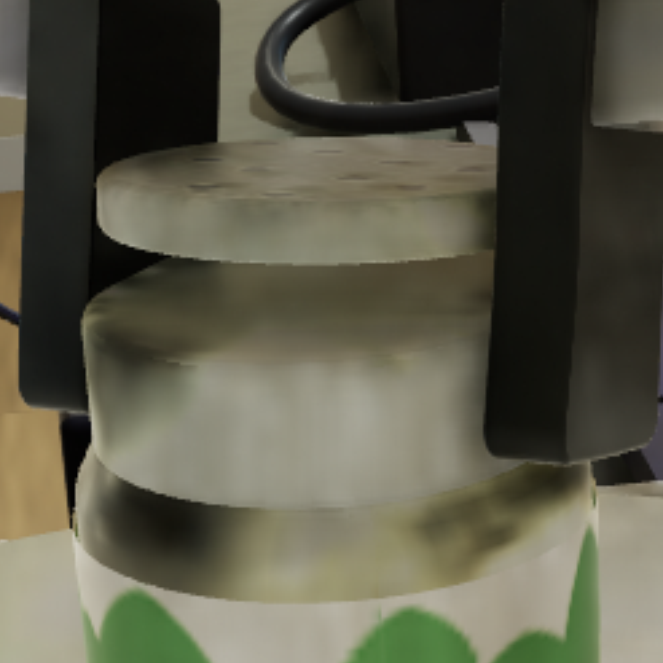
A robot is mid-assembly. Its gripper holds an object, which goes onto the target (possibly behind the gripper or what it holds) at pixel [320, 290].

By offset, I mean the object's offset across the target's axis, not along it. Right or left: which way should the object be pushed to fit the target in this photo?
It should be pushed to the left.

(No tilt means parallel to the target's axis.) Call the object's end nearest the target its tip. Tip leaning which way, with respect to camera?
Toward the camera.

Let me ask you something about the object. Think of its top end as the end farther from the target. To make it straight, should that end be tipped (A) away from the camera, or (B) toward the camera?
B

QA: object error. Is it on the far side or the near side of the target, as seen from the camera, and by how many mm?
Far side, 2 mm

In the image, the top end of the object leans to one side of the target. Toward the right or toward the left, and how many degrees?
Toward the right, 3°
